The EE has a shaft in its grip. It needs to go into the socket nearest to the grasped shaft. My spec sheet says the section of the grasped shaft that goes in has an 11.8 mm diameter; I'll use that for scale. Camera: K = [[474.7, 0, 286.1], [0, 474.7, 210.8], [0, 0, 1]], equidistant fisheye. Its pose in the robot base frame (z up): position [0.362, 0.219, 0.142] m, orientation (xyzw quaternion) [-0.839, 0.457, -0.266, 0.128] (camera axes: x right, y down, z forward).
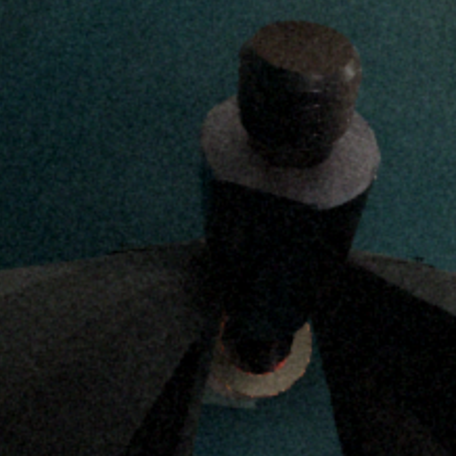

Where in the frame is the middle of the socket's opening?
(256, 338)
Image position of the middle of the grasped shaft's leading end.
(262, 344)
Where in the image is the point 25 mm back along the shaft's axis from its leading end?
(271, 282)
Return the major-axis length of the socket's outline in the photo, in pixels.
72 px
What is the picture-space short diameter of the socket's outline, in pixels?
67 px
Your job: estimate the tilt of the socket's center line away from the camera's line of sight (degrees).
21°
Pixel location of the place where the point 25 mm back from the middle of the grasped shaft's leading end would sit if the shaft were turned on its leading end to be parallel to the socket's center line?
(308, 310)
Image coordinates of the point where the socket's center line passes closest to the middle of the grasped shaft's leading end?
(263, 333)
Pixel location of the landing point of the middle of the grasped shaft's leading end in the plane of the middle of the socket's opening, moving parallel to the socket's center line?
(256, 348)
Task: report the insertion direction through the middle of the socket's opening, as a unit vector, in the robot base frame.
[0.00, 0.00, -1.00]
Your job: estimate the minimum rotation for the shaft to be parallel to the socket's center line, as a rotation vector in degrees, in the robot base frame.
[17, -3, 0]
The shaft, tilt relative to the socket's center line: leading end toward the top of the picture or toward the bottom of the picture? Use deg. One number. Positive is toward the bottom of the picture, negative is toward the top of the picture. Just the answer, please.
10
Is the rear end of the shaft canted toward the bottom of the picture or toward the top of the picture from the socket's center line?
up
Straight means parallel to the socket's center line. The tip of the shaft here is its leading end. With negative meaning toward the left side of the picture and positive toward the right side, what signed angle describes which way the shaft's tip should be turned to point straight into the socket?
-13°
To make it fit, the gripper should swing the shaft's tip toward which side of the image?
Left
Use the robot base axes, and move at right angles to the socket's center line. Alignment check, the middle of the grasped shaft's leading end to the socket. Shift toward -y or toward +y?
+y
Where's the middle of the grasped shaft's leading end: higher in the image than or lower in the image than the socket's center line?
lower
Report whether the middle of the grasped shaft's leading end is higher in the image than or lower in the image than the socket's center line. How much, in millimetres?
lower, 2 mm
